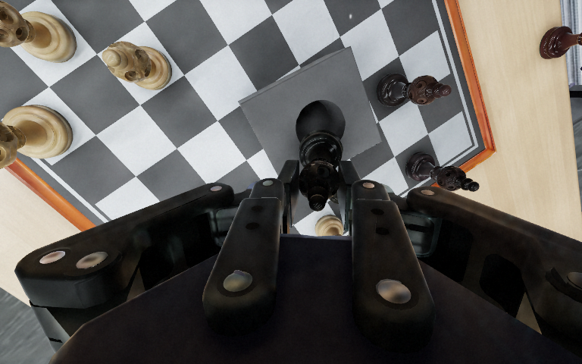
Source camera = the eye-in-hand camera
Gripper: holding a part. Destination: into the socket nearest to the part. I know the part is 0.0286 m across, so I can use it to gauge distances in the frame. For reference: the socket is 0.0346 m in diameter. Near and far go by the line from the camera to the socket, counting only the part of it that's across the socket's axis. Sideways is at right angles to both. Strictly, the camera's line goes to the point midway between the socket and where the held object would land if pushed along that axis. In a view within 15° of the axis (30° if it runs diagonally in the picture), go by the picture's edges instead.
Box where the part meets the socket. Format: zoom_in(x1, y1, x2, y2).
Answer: zoom_in(270, 50, 480, 260)
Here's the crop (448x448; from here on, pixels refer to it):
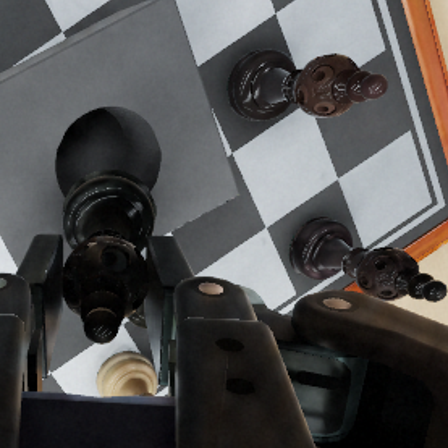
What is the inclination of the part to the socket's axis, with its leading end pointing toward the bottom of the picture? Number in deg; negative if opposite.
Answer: -16
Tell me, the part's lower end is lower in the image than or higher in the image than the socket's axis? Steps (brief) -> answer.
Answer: Leading end at (108, 214), socket at (109, 164)
Gap along the axis ≈ 7.3 mm
Pushed straight in, it lands at (101, 209)
Its miss has a component of 43.1 px toward the bottom of the picture
Scale that way ≈ 3.2 px/mm
Offset = 43.1 / 3.2 = 13.5 mm
=> lower
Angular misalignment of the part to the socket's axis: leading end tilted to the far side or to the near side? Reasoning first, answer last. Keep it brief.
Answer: Leading end at (108, 214)
50 mm back along its center line: (106, 292)
If it were straight, that would be at (178, 260)
The difference has a component of 40.5 px to the near side
At about 3.9 px/mm, that's 40.5 / 3.9 = 10.4 mm
Its tail end leans asin(10.4 / 50) = 12° that way, so its leading end points to the far side
=> far side
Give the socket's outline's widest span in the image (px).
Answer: 115 px
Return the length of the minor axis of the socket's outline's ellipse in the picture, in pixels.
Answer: 103 px
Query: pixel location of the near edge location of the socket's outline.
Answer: (61, 138)
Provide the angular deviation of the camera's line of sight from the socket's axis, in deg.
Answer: 20°
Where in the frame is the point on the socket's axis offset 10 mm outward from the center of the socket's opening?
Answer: (119, 168)
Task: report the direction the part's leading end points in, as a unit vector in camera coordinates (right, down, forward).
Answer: [0.11, -0.47, 0.88]
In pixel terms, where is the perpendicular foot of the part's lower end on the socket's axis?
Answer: (116, 167)
